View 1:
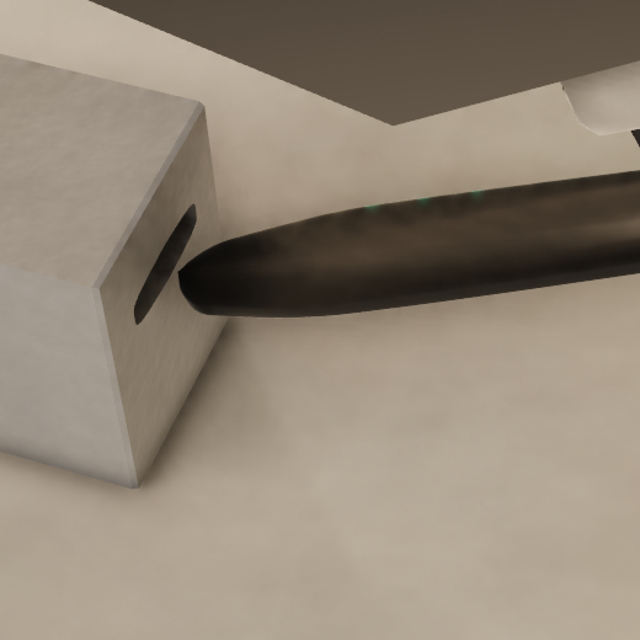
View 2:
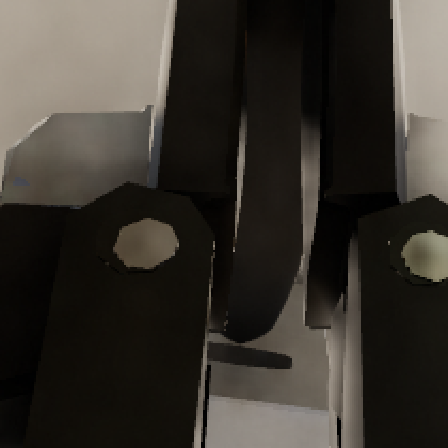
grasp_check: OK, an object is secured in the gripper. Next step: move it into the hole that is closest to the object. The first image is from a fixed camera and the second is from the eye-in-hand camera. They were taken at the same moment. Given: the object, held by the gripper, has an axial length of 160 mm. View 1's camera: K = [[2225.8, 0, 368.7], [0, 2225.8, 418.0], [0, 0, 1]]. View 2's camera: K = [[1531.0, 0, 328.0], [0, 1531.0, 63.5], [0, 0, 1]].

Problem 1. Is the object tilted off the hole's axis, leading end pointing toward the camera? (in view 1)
No

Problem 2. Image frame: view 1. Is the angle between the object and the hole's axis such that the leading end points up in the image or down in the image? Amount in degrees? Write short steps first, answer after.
Leading end at (183, 282)
30 mm back along its center line: (472, 241)
If it were straight, that would be at (486, 360)
The difference has a component of 110.4 px up in the image
At about 11.16 px/mm, that's 110.4 / 11.16 = 9.9 mm
Its tail end leans asin(9.9 / 30) = 19° that way, so its leading end points down in the image
=> Down, 19°

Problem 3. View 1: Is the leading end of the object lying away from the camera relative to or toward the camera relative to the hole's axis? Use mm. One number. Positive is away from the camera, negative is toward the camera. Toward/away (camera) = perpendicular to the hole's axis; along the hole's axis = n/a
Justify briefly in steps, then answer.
View 1: leading end at (183, 282), hole at (166, 263)
View 2: leading end at (240, 335), hole at (237, 354)
Let g be the gap along the axis, d the offset away from view 1's camera, and s the offset downward in view 1
s ≈ 1.3 mm
In view 1 it looks 2.1 mm out along the axis: 0.94 g + 0.34 d = 2.1
In view 2 it looks -0.1 mm across the axis (right is positive): -0.72 d + 0.7 s = -0.1
Solving: g = 1.7 mm, d = 1.4 mm
=> 1.4

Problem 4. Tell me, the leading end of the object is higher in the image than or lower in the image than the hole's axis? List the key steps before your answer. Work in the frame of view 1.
Leading end at (183, 282), hole at (166, 263)
Gap along the axis ≈ 1.7 mm
Pushed straight in, it lands at (167, 278)
Its miss has a component of 13.8 px down in the image
Scale that way ≈ 10.62 px/mm
Offset = 13.8 / 10.62 = 1.3 mm
=> Lower
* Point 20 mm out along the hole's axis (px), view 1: (365, 314)
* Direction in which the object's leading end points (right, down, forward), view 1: [-0.89, 0.09, 0.45]
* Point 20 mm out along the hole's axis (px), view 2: (267, 219)
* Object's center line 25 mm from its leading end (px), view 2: (253, 213)
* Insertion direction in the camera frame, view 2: [-0.21, 0.91, 0.37]
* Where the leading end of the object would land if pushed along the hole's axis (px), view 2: (238, 346)

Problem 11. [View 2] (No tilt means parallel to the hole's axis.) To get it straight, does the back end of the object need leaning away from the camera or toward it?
Away from the camera
